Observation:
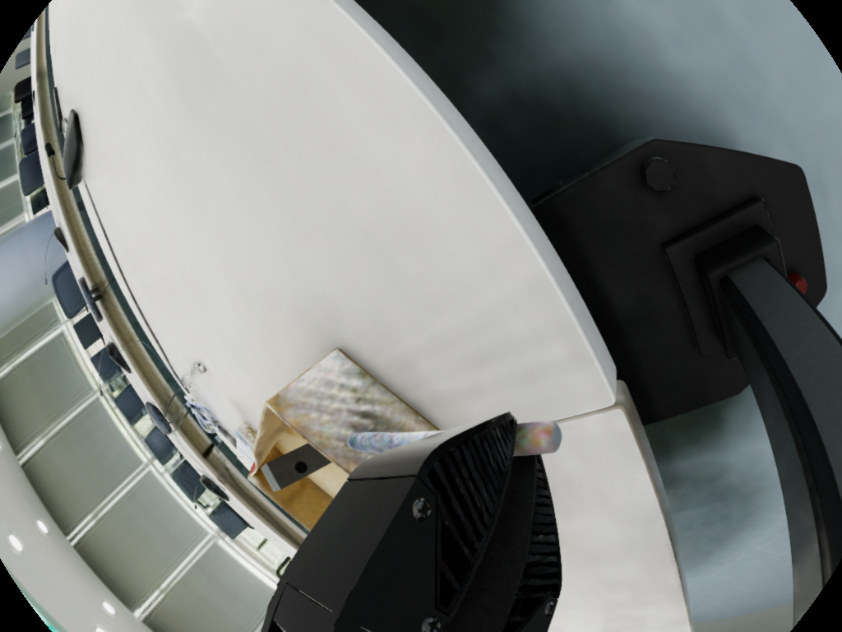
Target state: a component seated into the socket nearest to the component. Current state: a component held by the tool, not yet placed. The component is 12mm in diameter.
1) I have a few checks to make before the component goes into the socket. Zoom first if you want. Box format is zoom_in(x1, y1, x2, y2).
zoom_in(250, 380, 390, 520)
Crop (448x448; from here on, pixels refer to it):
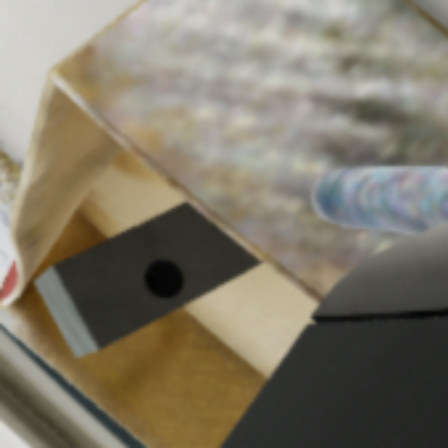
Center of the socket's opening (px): [164, 278]
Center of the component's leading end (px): [333, 196]
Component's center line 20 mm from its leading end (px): [376, 198]
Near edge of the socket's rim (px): [147, 287]
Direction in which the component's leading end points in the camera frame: [-0.57, 0.30, 0.76]
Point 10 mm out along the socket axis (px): [172, 275]
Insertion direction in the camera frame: [-0.55, 0.51, 0.67]
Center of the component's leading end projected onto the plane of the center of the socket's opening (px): [160, 284]

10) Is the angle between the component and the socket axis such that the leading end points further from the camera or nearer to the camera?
Further

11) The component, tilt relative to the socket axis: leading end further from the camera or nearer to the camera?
Further

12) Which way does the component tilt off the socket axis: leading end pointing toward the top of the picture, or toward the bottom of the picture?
Up

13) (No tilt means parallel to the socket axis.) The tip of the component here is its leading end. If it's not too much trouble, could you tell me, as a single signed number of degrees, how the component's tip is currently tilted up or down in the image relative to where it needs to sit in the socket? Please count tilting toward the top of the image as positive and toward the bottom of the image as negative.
+11.9°

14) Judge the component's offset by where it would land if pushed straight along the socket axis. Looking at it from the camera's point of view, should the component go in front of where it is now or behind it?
behind

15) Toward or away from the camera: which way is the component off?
Toward the camera
